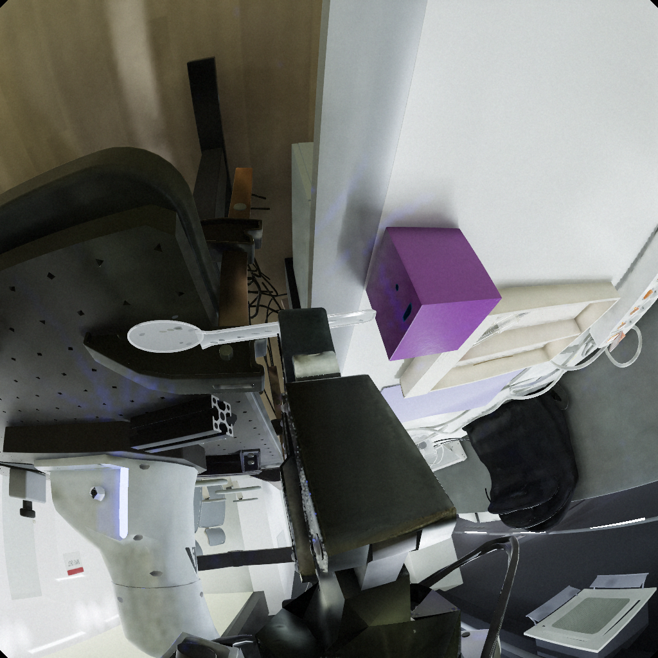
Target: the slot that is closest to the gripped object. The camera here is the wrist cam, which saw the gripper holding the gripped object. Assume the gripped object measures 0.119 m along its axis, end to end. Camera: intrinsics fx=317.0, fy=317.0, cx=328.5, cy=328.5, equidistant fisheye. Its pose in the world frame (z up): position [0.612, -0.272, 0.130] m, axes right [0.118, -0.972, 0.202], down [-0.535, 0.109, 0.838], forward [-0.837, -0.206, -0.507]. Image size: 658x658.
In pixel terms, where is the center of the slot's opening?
(407, 313)

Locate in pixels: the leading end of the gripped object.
(375, 315)

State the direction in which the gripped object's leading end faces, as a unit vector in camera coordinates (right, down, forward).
[0.97, -0.12, 0.22]

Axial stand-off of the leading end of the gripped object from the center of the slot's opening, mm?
20 mm

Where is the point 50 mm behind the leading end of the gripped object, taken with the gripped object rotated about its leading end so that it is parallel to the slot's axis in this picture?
(271, 327)

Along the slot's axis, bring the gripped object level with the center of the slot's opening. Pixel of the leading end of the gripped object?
(410, 312)

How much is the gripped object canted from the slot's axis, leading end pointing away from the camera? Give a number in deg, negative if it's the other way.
1

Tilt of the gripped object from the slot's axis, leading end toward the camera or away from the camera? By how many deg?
away, 1°

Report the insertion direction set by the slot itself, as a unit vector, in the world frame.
[0.00, -1.00, 0.00]

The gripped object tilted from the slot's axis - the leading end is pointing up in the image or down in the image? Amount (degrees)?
up, 1°

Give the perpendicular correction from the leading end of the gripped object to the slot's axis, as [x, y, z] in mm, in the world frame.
[-3.2, 0.0, -1.7]

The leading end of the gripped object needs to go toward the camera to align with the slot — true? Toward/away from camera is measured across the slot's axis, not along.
no
